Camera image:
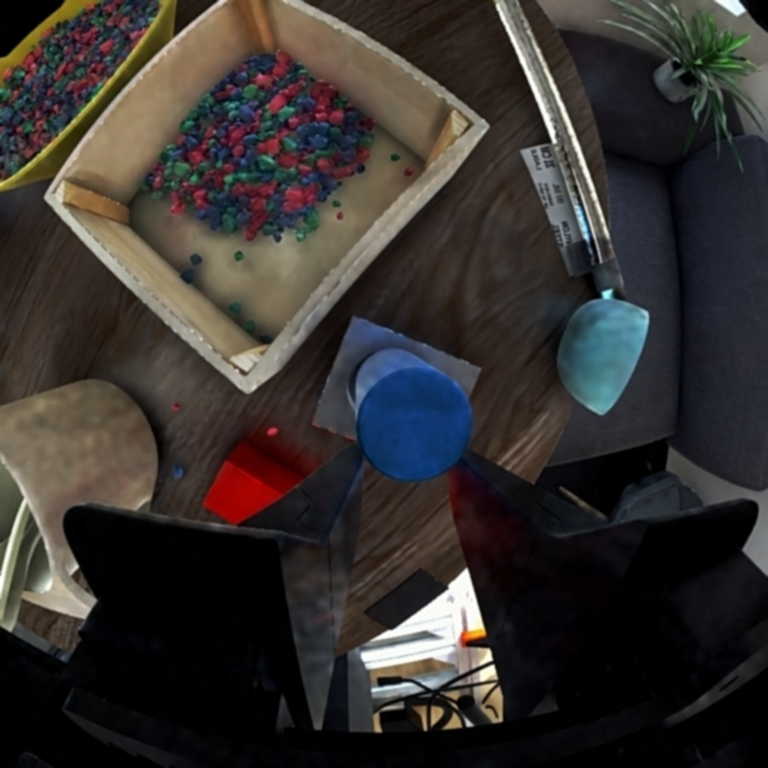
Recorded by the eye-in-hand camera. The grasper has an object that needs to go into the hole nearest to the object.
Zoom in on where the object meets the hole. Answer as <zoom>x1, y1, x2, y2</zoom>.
<zoom>320, 320, 470, 470</zoom>
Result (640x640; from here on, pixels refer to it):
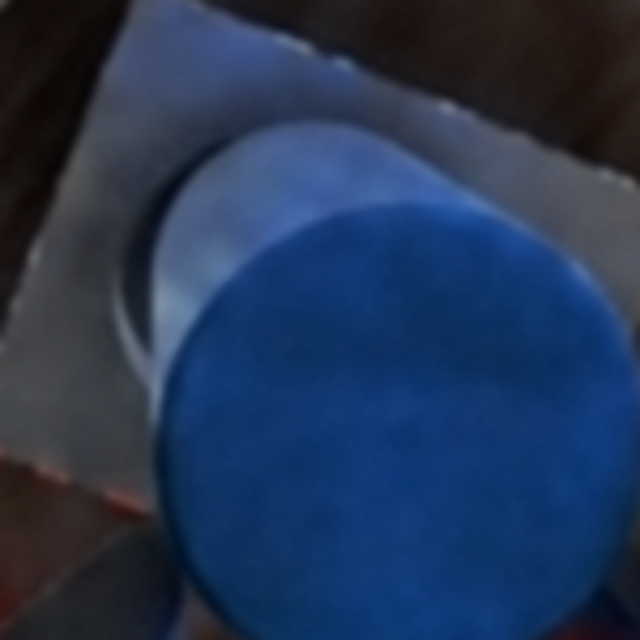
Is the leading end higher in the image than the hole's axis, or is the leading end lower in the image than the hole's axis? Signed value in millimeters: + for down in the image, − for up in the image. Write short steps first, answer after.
Leading end at [311, 279], hole at [276, 294]
Gap along the axis ≈ 2.4 mm
Pushed straight in, it lands at [308, 274]
Its miss has a component of 19.5 px up in the image
Scale that way ≈ 10.4 px/mm
Offset = 19.5 / 10.4 = 1.9 mm
Answer: -1.9
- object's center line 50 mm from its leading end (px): [388, 412]
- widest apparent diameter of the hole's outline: 322 px
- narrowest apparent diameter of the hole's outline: 313 px
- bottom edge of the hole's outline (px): [276, 450]
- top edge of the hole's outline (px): [276, 133]
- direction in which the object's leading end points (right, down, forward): [-0.07, -0.16, 0.98]
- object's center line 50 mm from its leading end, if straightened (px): [392, 420]
